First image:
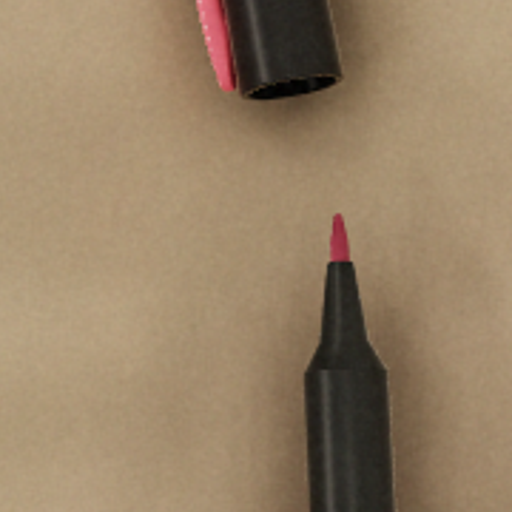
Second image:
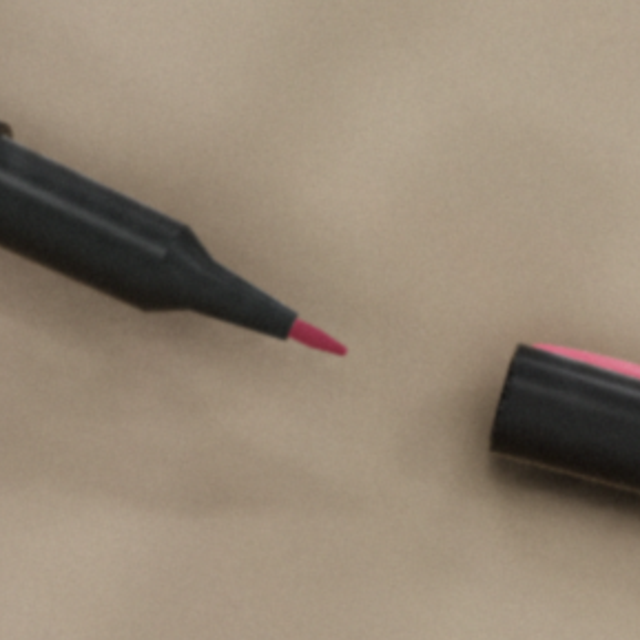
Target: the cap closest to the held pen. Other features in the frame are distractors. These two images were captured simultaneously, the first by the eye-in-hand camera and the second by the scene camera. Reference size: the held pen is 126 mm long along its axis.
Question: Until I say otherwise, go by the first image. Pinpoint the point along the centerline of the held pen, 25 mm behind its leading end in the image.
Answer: (350, 467)

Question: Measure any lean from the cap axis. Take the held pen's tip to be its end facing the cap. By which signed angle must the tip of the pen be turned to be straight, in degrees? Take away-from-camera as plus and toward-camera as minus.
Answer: -6°

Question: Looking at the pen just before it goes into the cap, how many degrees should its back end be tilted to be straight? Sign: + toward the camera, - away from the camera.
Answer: -6°

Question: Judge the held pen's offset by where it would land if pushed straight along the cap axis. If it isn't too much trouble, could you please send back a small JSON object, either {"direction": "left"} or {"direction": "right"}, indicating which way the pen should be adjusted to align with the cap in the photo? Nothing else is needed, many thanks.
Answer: {"direction": "left"}

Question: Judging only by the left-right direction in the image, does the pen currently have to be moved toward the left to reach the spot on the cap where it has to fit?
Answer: Yes

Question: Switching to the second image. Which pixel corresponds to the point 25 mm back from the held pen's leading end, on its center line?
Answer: (57, 218)

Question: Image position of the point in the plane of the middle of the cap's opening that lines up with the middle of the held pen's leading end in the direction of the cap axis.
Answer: (503, 397)

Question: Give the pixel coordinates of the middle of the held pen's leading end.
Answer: (347, 353)

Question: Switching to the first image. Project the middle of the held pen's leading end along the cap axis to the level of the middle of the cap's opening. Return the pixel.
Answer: (313, 78)

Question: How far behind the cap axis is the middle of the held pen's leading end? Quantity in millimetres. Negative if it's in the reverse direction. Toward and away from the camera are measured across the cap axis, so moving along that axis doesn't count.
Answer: -3

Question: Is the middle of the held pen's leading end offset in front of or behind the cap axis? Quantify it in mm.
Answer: in front, 3 mm

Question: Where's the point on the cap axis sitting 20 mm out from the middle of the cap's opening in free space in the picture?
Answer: (327, 281)

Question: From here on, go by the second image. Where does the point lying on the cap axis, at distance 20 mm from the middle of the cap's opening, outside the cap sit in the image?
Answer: (278, 333)

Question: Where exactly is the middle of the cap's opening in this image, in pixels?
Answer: (502, 397)

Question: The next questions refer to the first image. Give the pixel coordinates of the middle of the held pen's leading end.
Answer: (338, 213)

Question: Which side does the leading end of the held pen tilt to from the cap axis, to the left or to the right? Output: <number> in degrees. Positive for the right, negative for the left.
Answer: 8

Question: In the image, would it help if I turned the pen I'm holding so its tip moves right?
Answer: No

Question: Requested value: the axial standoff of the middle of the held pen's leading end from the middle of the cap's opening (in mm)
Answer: 14 mm

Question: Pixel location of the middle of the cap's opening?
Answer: (292, 88)

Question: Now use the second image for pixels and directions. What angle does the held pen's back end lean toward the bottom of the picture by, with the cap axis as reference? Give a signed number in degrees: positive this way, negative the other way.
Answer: -10

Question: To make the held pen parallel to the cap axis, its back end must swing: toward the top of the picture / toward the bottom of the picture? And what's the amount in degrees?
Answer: down, 10°

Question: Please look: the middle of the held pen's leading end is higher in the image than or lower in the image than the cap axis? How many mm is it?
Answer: 0 mm
